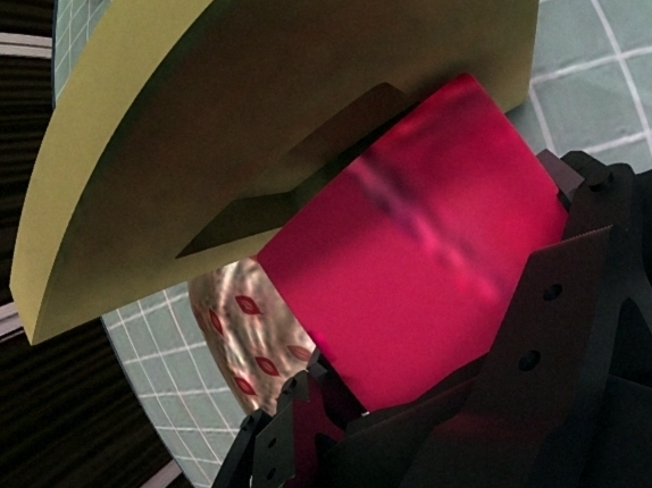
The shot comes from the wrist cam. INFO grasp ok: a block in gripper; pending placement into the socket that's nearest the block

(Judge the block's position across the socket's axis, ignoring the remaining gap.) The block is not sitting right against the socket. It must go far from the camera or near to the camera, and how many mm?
Near to the camera, by 7 mm.
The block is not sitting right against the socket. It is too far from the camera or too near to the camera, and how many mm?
Too far from the camera, by 7 mm.
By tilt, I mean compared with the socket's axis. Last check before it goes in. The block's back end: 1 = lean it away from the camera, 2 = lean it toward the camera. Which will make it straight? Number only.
1
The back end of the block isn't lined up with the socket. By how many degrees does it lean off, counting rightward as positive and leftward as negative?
+6°
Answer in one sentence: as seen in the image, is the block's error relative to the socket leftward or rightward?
Its error is rightward.
